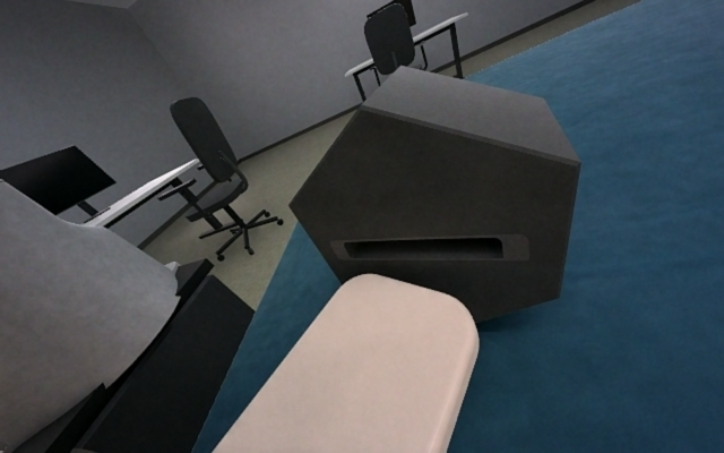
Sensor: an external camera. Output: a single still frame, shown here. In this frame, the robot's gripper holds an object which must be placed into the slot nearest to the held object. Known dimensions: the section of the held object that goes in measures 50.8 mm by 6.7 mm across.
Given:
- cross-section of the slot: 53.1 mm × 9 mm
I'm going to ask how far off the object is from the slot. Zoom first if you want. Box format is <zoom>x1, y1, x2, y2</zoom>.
<zoom>260, 143, 570, 453</zoom>
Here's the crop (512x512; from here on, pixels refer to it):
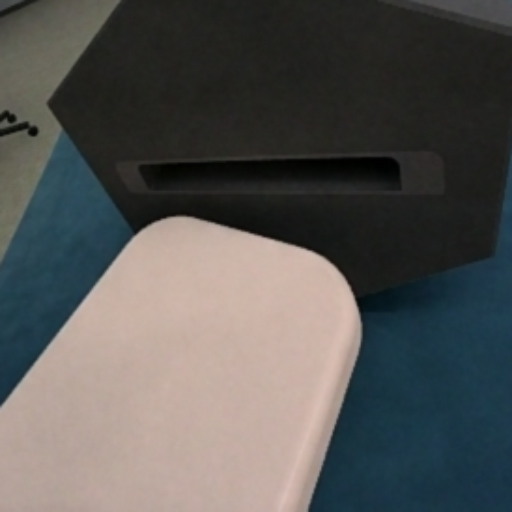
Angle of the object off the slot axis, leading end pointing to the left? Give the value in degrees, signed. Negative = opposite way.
-15
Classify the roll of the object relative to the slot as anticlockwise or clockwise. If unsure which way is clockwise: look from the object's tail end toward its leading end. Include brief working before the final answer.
Across its leading end, its midline runs from [179, 217] to [337, 262]
Matched to the slot, that would run from [178, 215] to [338, 265]
So it's rolled about 2° anticlockwise
Answer: Anticlockwise
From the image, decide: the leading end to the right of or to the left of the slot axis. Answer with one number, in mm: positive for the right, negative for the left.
2.1
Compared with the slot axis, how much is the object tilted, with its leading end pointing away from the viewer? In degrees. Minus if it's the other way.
-5
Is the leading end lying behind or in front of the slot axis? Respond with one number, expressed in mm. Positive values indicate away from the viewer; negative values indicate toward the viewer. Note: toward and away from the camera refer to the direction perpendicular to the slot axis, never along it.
11.2
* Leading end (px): [246, 236]
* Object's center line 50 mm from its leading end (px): [91, 505]
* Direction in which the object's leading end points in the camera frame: [0.55, -0.64, 0.53]
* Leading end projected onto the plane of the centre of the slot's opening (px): [253, 210]
